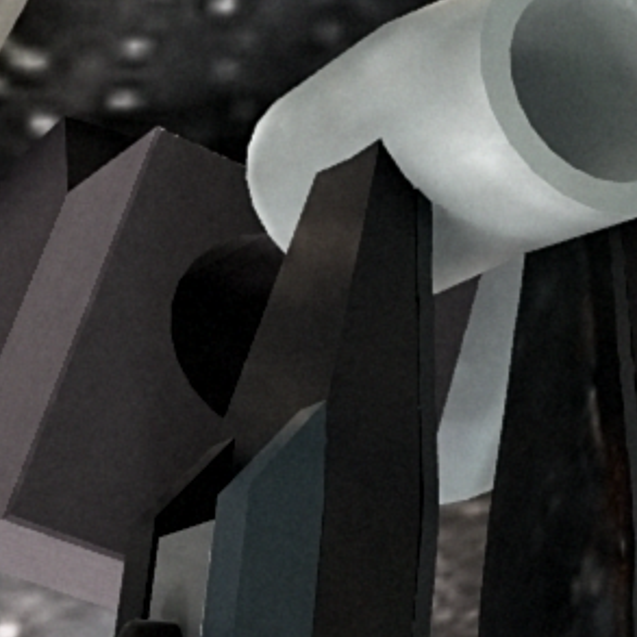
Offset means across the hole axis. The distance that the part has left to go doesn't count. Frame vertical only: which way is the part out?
Toward the top
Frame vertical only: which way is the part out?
Toward the top
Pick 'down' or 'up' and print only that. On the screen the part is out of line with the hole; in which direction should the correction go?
down
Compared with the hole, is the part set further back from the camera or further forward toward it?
Further forward
